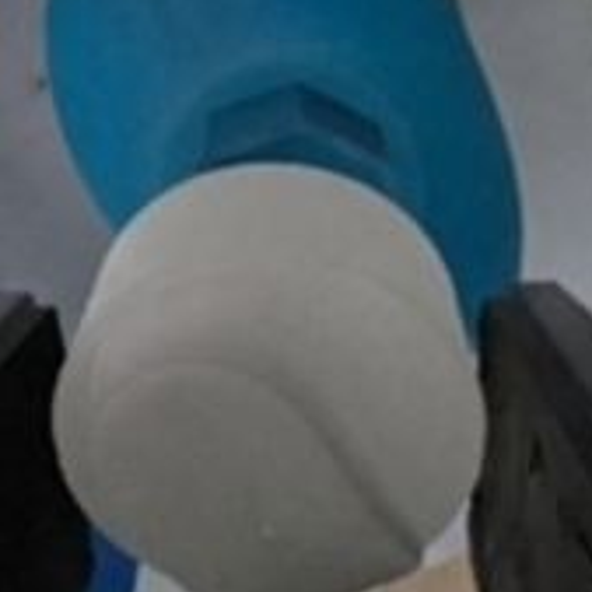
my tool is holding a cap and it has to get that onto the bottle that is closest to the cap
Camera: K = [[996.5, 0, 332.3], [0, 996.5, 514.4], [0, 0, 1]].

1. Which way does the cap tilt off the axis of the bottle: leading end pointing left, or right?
right
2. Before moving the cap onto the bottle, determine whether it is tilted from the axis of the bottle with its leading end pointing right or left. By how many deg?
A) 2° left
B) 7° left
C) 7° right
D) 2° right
D
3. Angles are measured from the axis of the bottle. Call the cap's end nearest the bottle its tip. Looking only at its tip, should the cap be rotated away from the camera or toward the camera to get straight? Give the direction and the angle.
Away from the camera, 2°
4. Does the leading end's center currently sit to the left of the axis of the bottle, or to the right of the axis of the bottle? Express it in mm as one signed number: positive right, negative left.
-1.8
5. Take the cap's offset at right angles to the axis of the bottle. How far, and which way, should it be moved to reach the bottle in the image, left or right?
1.8 mm right
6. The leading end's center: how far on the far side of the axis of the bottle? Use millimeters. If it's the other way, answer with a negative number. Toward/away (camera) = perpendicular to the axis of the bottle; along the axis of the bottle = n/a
-2.2
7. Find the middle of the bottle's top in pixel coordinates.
(292, 245)
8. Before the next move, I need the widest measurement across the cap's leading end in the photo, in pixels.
365 px
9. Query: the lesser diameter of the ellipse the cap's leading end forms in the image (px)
314 px
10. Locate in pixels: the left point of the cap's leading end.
(95, 342)
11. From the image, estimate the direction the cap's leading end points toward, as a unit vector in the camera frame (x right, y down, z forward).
[-0.01, -0.67, 0.75]
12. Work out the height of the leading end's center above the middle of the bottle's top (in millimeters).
24.1 mm
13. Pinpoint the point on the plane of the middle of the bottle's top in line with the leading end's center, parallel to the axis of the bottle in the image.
(274, 226)
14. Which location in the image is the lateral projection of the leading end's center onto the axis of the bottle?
(297, 362)
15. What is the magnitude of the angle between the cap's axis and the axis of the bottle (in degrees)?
3°
